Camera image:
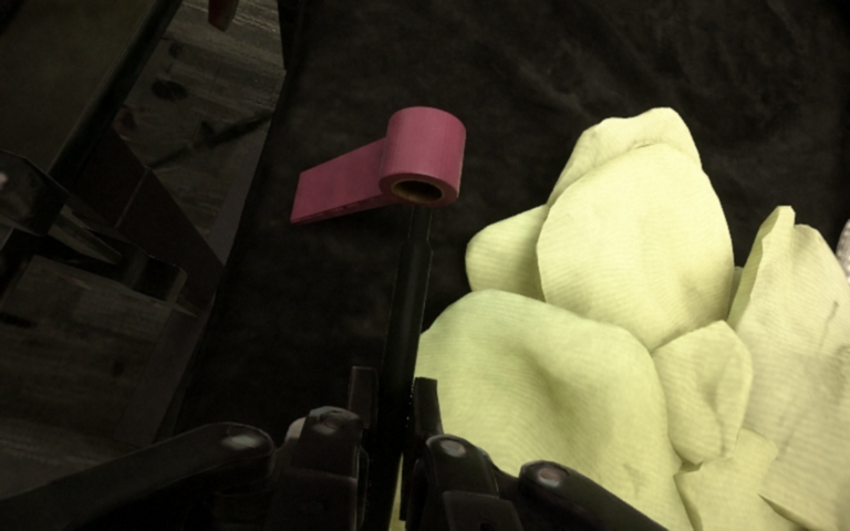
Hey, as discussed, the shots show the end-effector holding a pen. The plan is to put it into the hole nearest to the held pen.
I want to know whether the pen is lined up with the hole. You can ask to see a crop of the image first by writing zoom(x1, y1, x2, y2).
zoom(340, 150, 510, 320)
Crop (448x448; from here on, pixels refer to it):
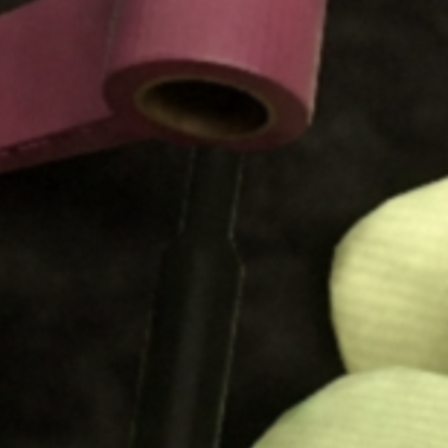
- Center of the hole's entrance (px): (205, 108)
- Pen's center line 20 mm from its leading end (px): (192, 320)
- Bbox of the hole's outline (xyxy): [142, 79, 269, 135]
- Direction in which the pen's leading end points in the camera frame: [0.15, -0.98, 0.14]
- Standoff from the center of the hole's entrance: 4.6 mm
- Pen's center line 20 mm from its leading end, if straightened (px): (194, 316)
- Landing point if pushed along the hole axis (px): (223, 116)
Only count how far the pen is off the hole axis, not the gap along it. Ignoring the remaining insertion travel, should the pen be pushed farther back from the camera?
No.
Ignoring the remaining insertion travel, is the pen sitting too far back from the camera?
Yes.
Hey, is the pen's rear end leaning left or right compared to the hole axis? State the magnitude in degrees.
0 degrees
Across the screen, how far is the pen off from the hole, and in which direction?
2.2 mm to the right
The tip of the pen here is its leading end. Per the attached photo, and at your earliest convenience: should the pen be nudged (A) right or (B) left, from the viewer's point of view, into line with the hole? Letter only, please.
B
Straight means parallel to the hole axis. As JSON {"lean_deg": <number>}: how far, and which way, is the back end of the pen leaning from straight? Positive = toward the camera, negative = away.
{"lean_deg": -8}
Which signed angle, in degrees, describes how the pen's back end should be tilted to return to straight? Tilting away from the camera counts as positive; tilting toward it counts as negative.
-8°
